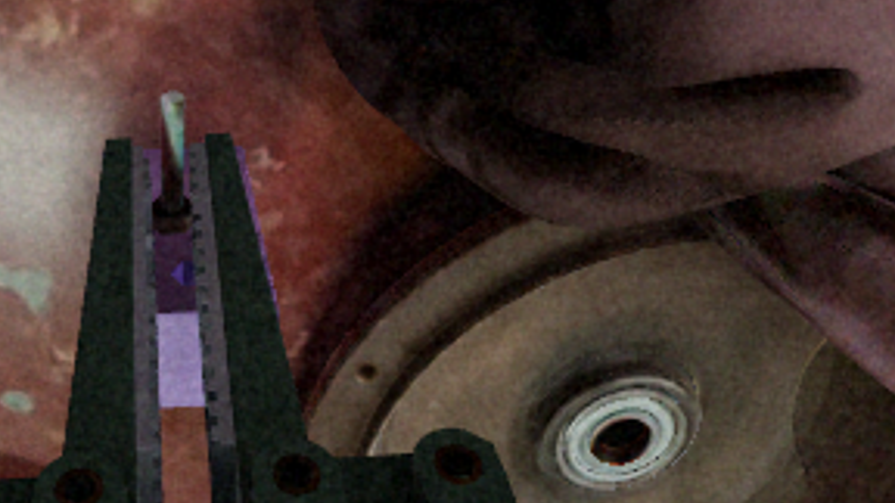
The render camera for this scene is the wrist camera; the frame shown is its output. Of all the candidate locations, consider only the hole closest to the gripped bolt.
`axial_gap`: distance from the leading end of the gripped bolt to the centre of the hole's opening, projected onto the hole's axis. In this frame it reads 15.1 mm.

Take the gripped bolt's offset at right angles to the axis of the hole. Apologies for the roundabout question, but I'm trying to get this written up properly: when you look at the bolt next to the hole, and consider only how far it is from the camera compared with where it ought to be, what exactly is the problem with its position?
It's too close to the camera
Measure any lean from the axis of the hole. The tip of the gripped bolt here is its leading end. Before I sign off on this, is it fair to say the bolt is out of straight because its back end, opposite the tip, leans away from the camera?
No
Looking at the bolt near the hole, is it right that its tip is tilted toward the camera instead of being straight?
No
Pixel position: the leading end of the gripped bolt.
[172, 223]
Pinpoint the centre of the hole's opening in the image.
[196, 272]
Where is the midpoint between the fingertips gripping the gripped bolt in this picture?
[171, 196]
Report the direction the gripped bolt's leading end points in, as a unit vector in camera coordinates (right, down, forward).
[0.00, 0.84, 0.55]
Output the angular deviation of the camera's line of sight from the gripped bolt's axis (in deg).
54°
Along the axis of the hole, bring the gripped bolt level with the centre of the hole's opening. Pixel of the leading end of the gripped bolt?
[174, 290]
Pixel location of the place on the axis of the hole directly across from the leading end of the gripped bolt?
[195, 206]
